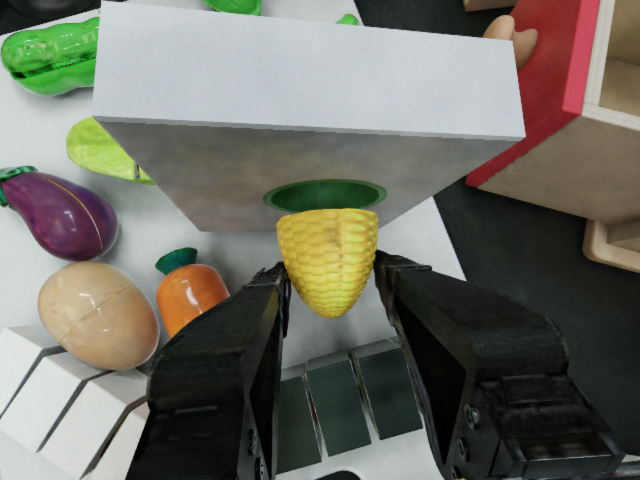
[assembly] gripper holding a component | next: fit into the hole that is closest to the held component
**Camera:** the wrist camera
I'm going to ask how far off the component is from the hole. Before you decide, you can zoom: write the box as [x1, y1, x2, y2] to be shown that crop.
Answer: [240, 140, 480, 380]
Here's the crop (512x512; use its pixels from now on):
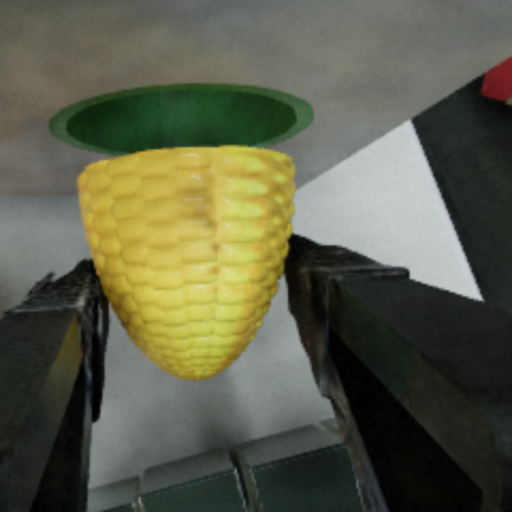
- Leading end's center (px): [185, 172]
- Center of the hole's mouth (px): [181, 126]
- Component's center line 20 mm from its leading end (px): [191, 278]
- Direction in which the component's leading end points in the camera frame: [-0.05, -0.98, 0.17]
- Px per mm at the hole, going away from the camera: 1.5
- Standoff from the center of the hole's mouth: 7.3 mm
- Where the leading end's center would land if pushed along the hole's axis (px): [184, 134]
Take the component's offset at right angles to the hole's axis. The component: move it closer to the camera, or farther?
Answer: Closer
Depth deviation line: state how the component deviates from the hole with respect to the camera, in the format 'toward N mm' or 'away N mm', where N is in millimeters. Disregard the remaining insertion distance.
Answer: away 5.4 mm
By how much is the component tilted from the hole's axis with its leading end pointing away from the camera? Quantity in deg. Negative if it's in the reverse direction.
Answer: 0
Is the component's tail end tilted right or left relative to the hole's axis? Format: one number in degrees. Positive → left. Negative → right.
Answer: -1
